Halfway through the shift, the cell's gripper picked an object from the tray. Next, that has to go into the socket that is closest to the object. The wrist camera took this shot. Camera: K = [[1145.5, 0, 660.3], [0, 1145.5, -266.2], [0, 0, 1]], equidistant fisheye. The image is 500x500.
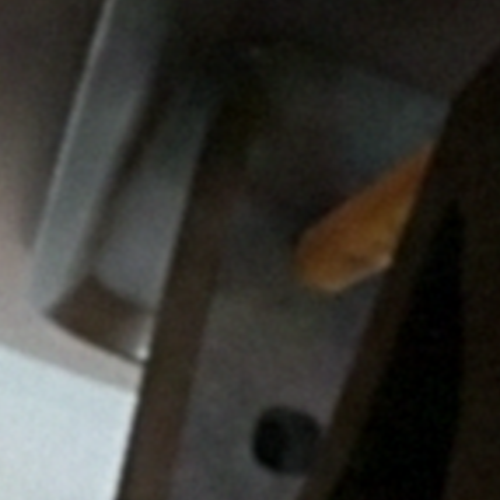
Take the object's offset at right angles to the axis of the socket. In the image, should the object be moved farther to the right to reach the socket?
Yes
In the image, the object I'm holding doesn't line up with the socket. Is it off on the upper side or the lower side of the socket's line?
lower
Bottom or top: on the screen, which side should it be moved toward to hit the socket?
top
